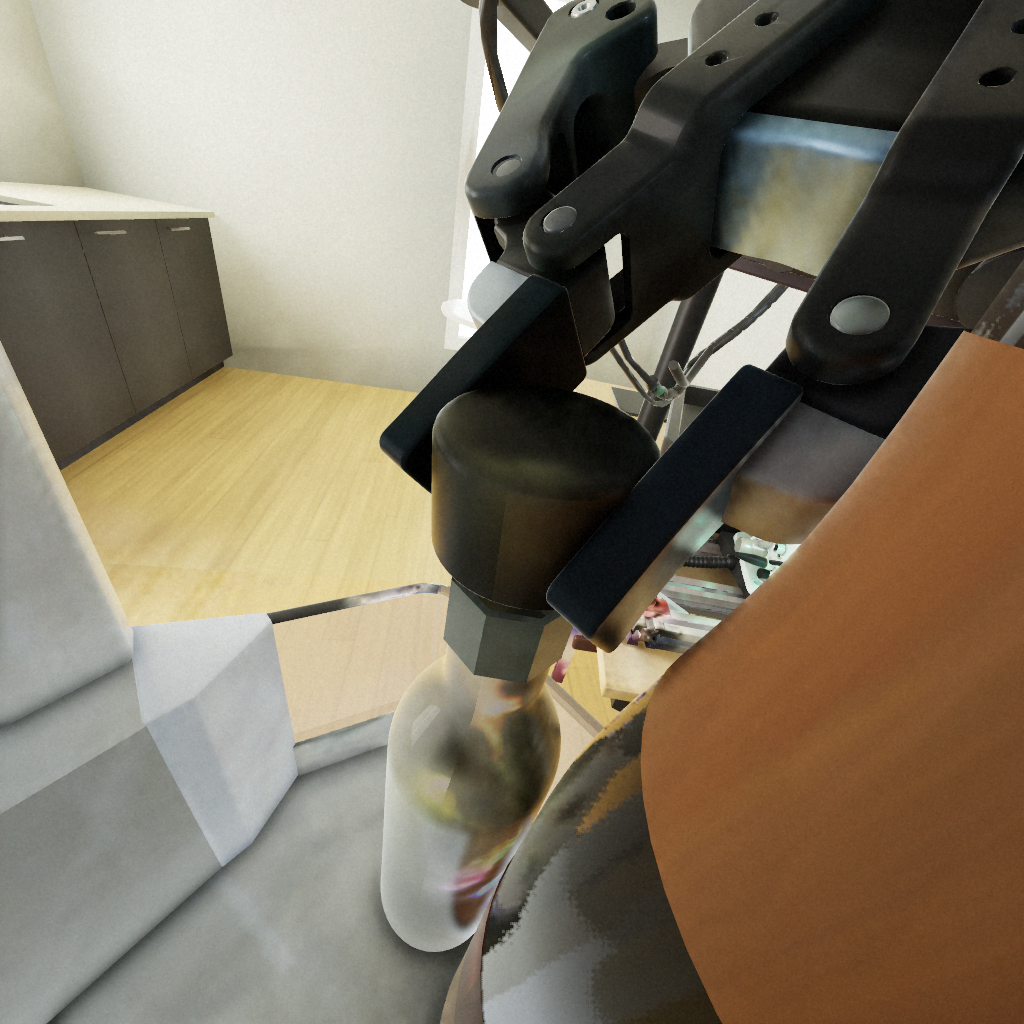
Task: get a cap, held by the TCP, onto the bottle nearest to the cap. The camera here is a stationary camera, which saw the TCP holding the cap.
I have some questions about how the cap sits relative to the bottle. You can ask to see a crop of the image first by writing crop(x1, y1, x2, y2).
crop(300, 360, 720, 780)
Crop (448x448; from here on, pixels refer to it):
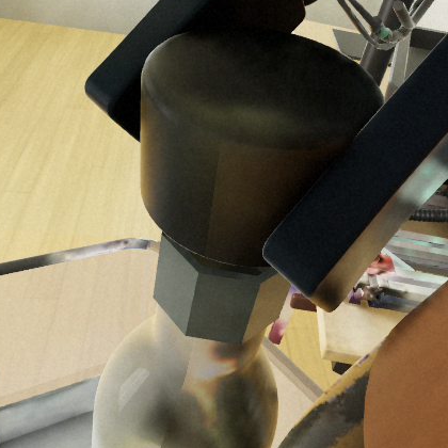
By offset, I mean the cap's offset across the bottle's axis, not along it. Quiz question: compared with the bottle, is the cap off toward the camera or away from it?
Toward it
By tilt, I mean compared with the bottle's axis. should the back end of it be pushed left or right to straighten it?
right
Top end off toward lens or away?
toward
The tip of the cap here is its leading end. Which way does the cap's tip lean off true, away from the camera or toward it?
Away
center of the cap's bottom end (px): [243, 188]
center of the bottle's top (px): [232, 226]
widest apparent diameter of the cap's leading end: 207 px
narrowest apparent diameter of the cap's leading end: 138 px
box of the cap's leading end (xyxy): [140, 129, 344, 271]
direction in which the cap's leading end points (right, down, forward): [-0.13, 0.77, 0.63]
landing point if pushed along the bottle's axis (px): [228, 245]
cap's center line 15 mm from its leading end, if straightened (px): [266, 101]
